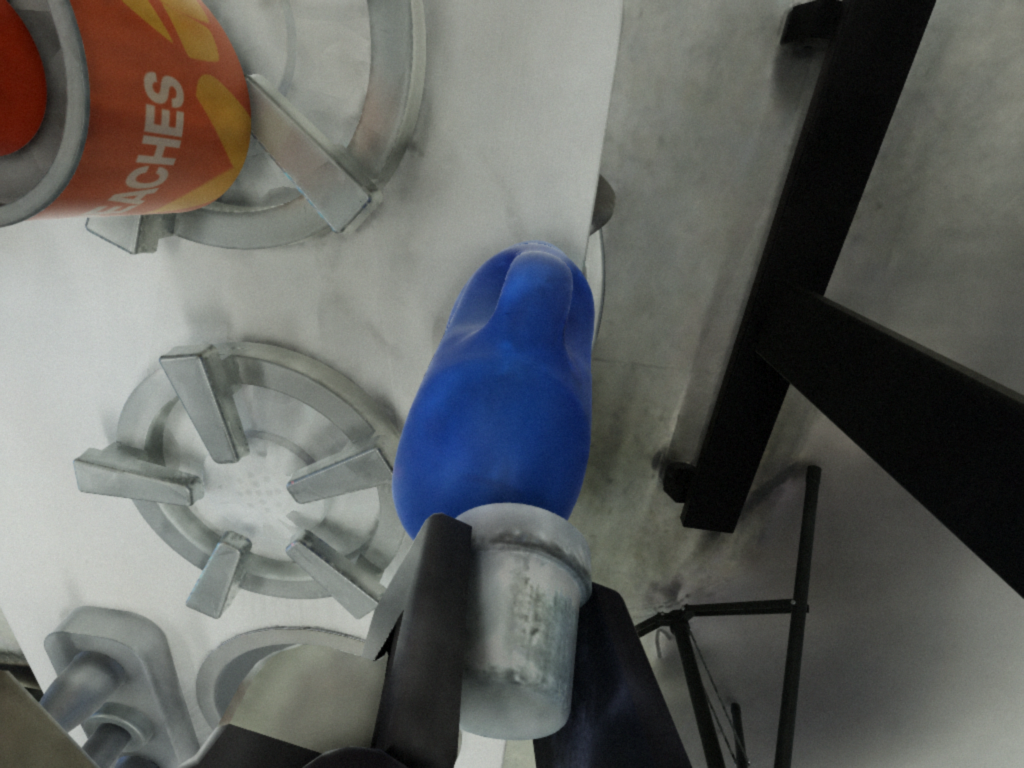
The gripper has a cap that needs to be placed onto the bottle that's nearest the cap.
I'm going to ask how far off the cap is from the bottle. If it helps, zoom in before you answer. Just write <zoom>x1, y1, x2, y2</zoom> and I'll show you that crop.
<zoom>330, 358, 740, 768</zoom>
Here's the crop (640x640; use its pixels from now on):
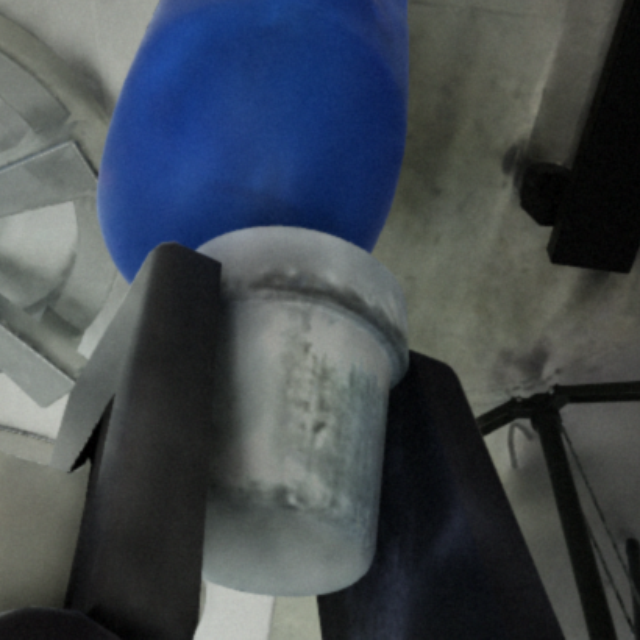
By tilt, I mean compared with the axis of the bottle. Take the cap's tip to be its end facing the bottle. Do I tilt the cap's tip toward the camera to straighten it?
No.
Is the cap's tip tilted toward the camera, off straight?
Yes.
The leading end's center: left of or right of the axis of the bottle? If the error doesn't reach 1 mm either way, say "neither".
Right
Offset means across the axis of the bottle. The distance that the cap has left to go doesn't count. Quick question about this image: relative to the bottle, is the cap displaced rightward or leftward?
It's displaced rightward.
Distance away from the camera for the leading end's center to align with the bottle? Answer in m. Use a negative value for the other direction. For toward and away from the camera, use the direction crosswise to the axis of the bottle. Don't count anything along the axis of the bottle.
-0.002
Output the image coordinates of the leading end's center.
(289, 303)
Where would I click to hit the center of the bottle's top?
(232, 251)
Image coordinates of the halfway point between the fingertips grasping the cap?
(263, 377)
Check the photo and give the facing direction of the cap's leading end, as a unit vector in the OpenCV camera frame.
[0.11, -0.56, 0.82]
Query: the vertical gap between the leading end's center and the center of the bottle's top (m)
0.004 m
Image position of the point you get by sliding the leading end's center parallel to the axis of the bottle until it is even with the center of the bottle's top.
(292, 277)
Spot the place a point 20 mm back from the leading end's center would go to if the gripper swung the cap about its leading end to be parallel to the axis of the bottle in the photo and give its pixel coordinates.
(272, 474)
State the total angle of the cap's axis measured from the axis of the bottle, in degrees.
9.6°
